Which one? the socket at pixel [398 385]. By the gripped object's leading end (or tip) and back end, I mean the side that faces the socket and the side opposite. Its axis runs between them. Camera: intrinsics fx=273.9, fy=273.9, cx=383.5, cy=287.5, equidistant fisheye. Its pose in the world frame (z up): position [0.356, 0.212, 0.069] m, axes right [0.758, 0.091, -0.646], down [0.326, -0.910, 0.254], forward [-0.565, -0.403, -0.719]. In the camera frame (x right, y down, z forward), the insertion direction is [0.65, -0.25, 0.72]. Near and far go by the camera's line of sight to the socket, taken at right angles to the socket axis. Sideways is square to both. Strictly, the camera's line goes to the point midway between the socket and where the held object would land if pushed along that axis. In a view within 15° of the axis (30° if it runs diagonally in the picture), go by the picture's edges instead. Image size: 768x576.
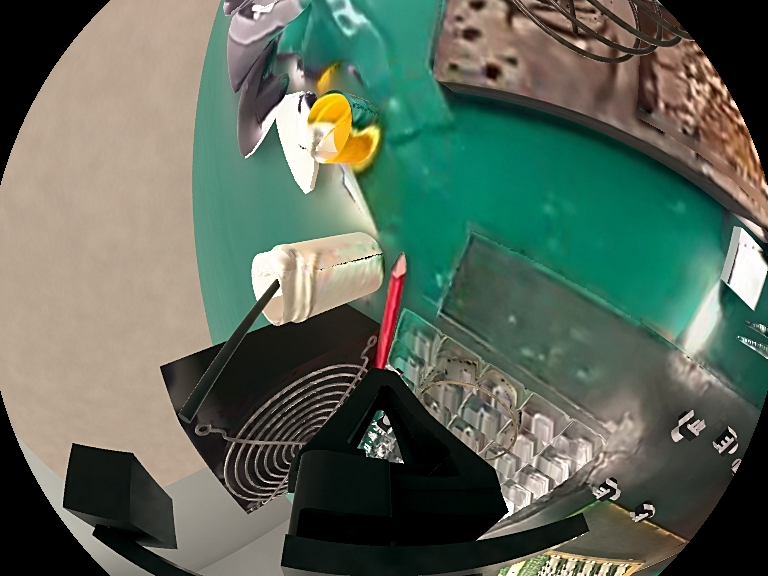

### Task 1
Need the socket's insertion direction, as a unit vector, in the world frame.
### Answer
[0.00, 0.00, -1.00]
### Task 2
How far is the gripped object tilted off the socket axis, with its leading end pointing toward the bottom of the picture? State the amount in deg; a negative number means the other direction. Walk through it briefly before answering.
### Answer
Leading end at (398, 376)
10 mm back along its center line: (386, 383)
If it were straight, that would be at (386, 385)
The difference has a component of 1.1 px toward the top of the picture
At about 1.88 px/mm, that's 1.1 / 1.88 = 0.6 mm
Its back end leans asin(0.6 / 10) = 3° that way, so its leading end points toward the bottom of the picture
Answer: 3
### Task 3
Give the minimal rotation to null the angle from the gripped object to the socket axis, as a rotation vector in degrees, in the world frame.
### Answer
[8, -1, 0]
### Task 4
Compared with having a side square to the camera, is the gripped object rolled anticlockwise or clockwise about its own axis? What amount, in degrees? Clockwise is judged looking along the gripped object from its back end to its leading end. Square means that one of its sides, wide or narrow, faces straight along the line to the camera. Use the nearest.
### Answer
23° anticlockwise
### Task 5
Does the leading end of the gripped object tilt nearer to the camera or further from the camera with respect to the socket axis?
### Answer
Further
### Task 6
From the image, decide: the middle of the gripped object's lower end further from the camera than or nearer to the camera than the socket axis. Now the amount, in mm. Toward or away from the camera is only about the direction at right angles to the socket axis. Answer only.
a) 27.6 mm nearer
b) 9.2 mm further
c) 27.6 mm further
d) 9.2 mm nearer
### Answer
d
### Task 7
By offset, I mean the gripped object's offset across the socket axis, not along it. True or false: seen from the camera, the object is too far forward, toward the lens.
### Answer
True
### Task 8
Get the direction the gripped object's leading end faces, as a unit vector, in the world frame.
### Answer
[-0.01, -0.13, -0.99]
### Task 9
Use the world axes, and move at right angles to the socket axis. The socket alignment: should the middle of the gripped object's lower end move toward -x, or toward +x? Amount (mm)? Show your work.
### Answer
Move toward the bottom of the picture ≈ 4.4 mm, along [0.87, -0.49, 0.00]
Move further from the camera ≈ 9.2 mm, along [-0.49, -0.87, 0.00]
x: 4.4 × 0.87 + 9.2 × -0.49 = -0.7 mm
Answer: 0.7 mm -x
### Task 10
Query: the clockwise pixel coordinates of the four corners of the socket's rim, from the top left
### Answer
(387, 363), (419, 387), (409, 406), (381, 383)
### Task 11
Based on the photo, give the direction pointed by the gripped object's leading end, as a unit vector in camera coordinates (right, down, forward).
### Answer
[0.62, -0.13, 0.77]
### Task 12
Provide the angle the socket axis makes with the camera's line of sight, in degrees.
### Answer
52
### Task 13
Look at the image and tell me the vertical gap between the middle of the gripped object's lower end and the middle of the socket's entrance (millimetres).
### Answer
3.8
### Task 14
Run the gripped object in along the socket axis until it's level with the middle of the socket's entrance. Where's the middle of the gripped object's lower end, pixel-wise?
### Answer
(402, 372)
